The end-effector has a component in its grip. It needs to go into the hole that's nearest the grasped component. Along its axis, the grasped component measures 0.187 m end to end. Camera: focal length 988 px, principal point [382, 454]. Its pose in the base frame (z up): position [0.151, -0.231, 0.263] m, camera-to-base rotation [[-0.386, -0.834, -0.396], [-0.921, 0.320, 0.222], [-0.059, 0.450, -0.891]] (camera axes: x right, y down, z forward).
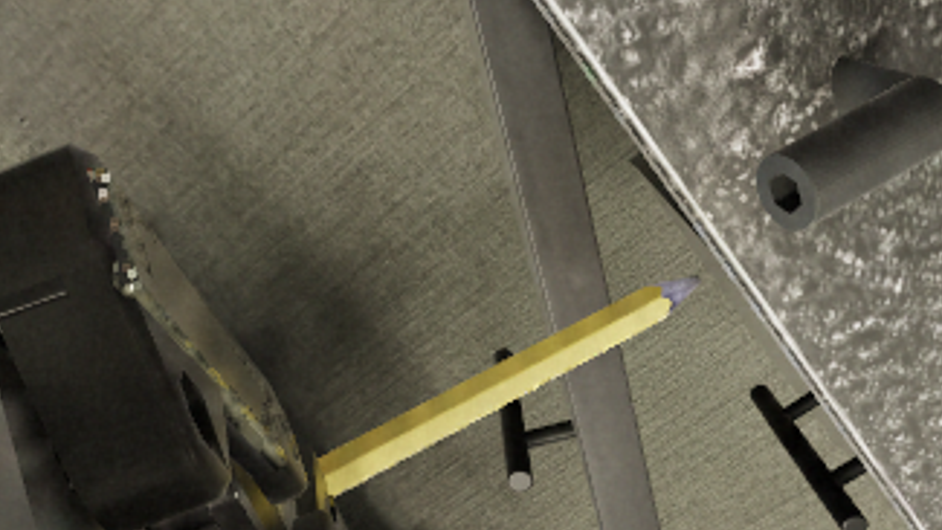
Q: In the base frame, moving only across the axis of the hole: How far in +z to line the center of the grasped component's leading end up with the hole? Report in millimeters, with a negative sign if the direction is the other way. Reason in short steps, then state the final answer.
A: Move down in the image ≈ -6.5 mm, along [-0.92, -0.17, 0.35]
Move away from the camera ≈ 0.0 mm, along [-0.39, 0.40, -0.83]
z: -6.5 × 0.35 + 0.0 × -0.83 = -2.3 mm
Answer: -2.3
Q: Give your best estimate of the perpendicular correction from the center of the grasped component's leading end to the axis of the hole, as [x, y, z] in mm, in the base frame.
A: [6.0, 1.1, -2.3]
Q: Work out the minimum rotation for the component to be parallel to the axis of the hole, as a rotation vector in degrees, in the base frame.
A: [-5, -1, 3]
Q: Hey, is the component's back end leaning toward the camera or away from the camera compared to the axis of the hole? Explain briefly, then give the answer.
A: Leading end at [698, 279]
50 mm back along its center line: [487, 391]
If it were straight, that would be at [482, 401]
The difference has a component of 7.9 px toward the camera
At about 1.65 px/mm, that's 7.9 / 1.65 = 4.8 mm
Its back end leans asin(4.8 / 50) = 6° that way, so its leading end points away from the camera
Answer: Toward
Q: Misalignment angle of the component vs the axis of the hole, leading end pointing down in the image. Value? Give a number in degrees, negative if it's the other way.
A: 1
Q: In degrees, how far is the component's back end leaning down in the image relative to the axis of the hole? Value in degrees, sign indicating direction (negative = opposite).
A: -1
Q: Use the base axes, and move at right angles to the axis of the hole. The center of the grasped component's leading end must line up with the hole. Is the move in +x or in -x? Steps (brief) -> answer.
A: Move down in the image ≈ -6.5 mm, along [-0.92, -0.17, 0.35]
Move away from the camera ≈ 0.0 mm, along [-0.39, 0.40, -0.83]
x: -6.5 × -0.92 + 0.0 × -0.39 = 6.0 mm
Answer: +x
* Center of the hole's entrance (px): [784, 193]
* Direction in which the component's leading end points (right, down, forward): [0.85, -0.45, 0.28]
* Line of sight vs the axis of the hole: 54 deg
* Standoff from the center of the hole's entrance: 25.5 mm
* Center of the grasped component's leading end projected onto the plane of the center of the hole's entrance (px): [800, 221]
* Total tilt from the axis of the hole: 6 deg
